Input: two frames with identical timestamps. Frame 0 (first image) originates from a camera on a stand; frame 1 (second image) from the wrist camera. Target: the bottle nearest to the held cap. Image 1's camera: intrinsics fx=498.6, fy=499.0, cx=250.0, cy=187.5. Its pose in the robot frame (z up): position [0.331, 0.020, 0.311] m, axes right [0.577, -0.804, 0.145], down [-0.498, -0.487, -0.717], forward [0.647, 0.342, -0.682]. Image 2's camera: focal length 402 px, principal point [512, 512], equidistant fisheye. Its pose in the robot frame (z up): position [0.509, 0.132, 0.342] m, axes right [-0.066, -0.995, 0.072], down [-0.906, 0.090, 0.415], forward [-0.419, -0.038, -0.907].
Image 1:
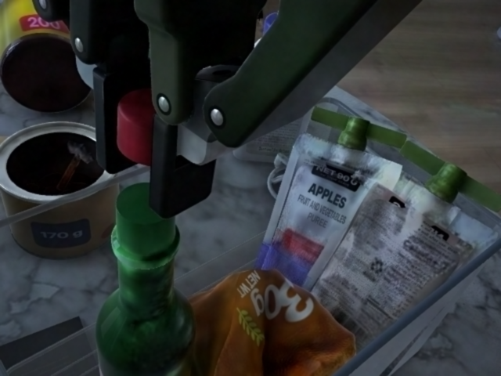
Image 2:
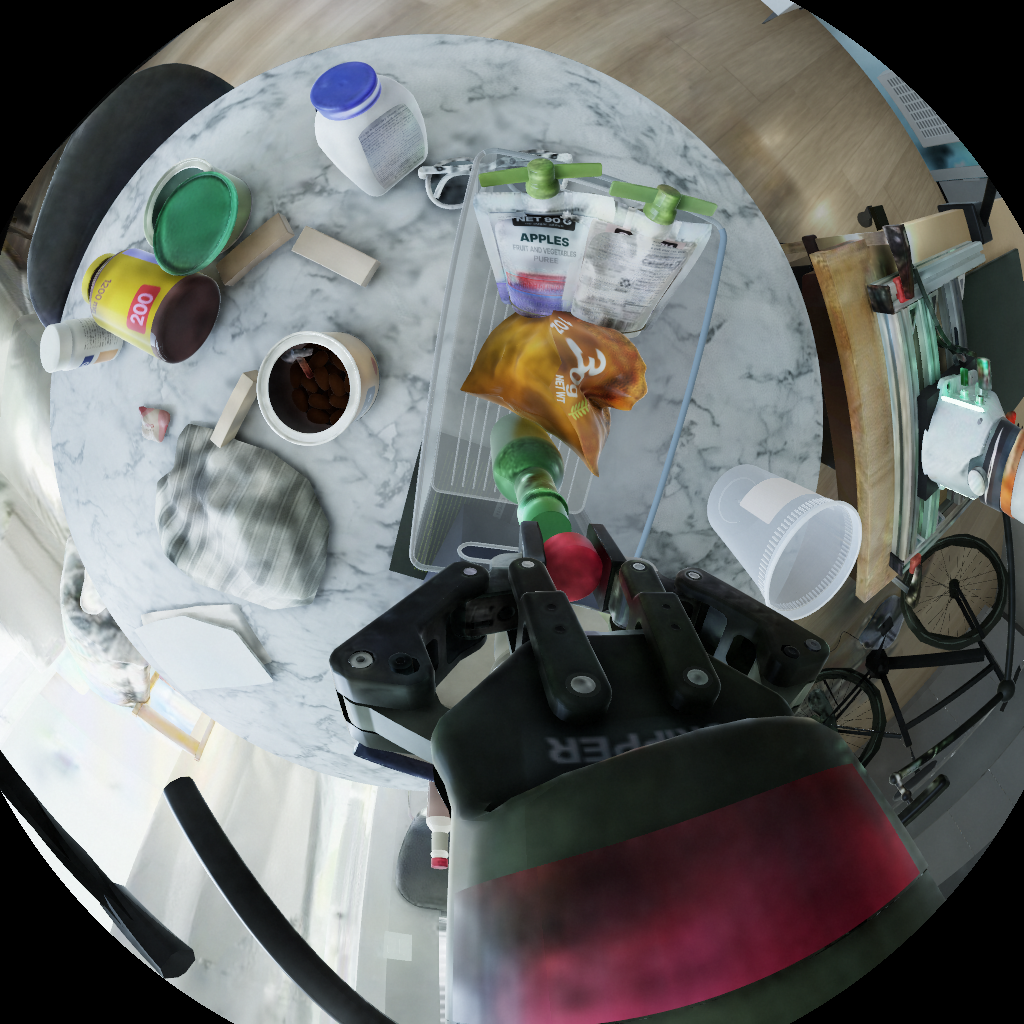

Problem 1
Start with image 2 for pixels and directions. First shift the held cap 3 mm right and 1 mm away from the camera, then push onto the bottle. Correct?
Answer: No. That move goes the wrong way. Tilt the held cap's back end 4 deg away from the camera, pivoting on its leading end. Move the held cap 3 mm left and 1 mm away from the camera. Then guide it straight on.
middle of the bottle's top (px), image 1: [146, 202]
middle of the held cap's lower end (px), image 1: [155, 144]
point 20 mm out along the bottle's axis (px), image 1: [146, 160]
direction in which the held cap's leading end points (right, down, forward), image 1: [-0.19, 0.75, 0.63]
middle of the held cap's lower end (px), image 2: [566, 559]
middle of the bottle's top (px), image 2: [549, 532]
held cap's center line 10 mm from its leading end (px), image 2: [570, 571]
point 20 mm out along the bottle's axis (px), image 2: [556, 554]
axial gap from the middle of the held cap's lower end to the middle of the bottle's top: 27 mm
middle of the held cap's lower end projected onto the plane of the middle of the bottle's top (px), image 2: [554, 528]
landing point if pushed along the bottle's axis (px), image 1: [154, 203]
